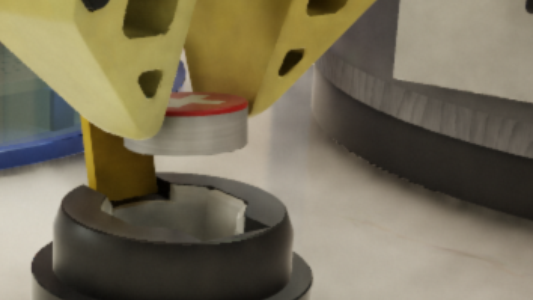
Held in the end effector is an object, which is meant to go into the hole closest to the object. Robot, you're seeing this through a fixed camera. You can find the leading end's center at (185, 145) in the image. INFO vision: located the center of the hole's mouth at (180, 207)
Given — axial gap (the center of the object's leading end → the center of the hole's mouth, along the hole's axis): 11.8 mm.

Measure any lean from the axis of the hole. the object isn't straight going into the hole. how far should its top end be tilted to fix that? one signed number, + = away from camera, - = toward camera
-5°
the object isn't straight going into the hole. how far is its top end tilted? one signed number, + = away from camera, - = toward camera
+5°
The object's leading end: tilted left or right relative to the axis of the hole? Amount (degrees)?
Right, 3 degrees
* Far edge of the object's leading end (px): (186, 134)
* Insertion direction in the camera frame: [-0.01, 0.94, 0.34]
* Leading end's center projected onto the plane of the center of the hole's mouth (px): (183, 208)
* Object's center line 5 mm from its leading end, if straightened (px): (187, 118)
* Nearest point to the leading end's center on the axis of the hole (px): (182, 145)
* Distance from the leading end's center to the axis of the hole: 1 mm
